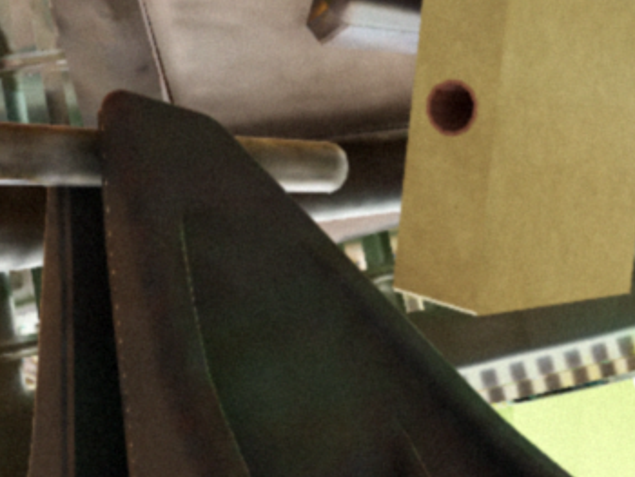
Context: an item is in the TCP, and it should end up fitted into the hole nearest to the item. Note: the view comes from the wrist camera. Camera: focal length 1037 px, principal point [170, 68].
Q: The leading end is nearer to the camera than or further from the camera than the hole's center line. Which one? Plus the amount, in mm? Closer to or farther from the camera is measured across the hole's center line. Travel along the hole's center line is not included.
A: 3.4 mm nearer
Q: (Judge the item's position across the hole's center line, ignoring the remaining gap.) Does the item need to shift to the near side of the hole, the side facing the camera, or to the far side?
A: far
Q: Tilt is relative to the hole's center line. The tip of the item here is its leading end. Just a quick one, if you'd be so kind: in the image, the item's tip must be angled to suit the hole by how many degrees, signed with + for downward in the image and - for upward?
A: -1.5°
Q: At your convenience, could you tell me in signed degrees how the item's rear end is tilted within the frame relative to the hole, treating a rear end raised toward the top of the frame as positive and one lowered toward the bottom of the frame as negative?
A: +1.5°
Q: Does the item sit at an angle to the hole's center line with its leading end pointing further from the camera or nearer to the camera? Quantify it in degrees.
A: 0.9 degrees nearer
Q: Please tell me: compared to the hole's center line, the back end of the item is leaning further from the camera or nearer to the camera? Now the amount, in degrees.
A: 0.9 degrees further
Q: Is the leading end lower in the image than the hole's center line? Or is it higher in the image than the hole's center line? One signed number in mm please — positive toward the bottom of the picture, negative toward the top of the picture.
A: 7.7
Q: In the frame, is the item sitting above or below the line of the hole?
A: Below
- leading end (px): [328, 167]
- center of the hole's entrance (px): [451, 107]
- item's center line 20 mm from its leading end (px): [187, 160]
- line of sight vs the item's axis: 42.4 degrees
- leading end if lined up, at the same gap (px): [306, 97]
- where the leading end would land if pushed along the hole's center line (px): [473, 168]
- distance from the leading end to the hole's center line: 8.4 mm
